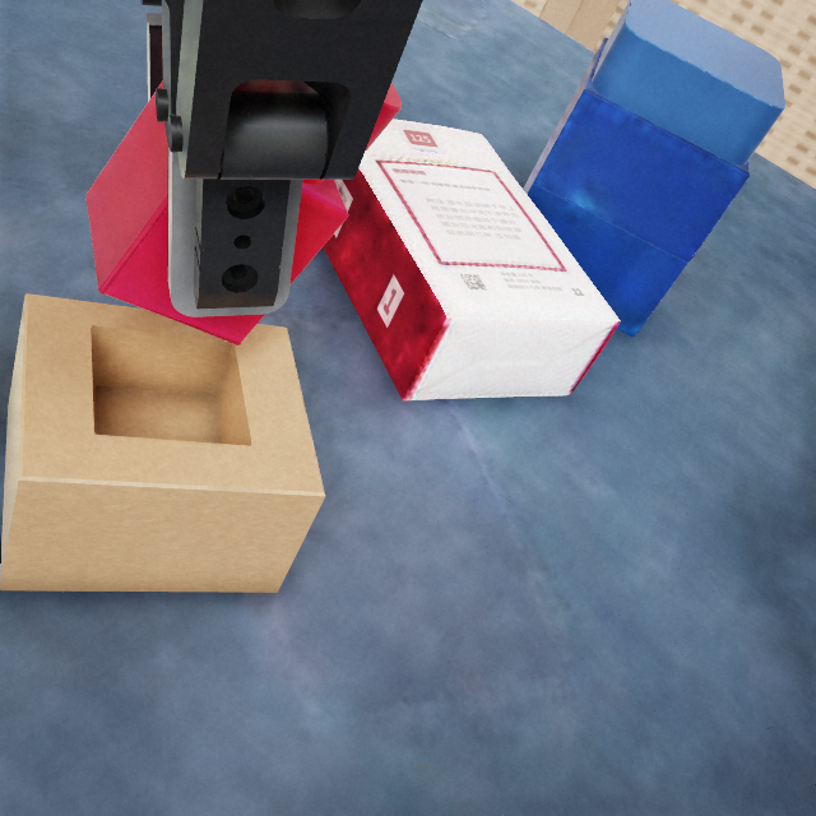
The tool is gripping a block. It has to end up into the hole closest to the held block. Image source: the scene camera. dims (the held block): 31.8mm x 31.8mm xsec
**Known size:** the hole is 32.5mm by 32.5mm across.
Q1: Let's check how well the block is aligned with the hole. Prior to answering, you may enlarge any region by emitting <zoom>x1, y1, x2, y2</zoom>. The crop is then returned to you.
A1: <zoom>0, 160, 350, 510</zoom>
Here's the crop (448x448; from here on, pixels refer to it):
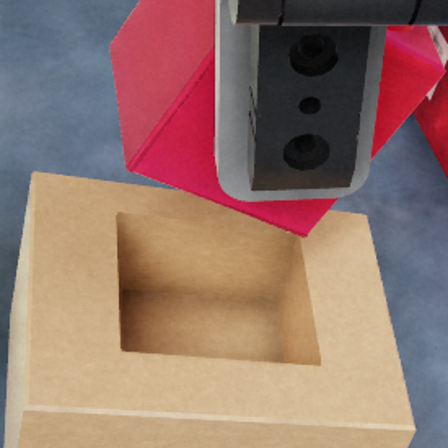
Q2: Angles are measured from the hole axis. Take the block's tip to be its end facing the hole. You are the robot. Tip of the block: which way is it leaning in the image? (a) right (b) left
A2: b
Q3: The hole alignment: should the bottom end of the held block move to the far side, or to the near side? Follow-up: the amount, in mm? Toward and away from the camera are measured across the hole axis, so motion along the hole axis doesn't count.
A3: 9 mm to the near side
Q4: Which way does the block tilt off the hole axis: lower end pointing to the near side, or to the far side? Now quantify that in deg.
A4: 6.1 deg to the near side
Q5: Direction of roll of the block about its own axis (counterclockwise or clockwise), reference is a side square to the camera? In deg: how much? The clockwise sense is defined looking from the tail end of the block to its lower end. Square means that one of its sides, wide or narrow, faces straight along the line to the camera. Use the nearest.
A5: 27.9 deg counterclockwise
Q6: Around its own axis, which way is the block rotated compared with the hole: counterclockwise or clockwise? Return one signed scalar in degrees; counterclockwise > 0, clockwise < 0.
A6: 3.2
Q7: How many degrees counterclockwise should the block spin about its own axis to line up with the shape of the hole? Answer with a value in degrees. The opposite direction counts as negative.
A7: -3.2
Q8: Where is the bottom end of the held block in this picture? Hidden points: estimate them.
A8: (207, 141)
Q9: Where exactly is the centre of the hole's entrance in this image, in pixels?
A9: (217, 287)
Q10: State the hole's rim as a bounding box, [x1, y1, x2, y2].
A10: [115, 211, 322, 366]
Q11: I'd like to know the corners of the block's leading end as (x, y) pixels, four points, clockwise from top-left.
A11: (108, 43), (274, 117), (306, 239), (125, 171)
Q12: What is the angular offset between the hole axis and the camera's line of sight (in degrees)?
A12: 46.7
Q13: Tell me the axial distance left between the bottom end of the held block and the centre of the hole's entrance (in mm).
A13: 23
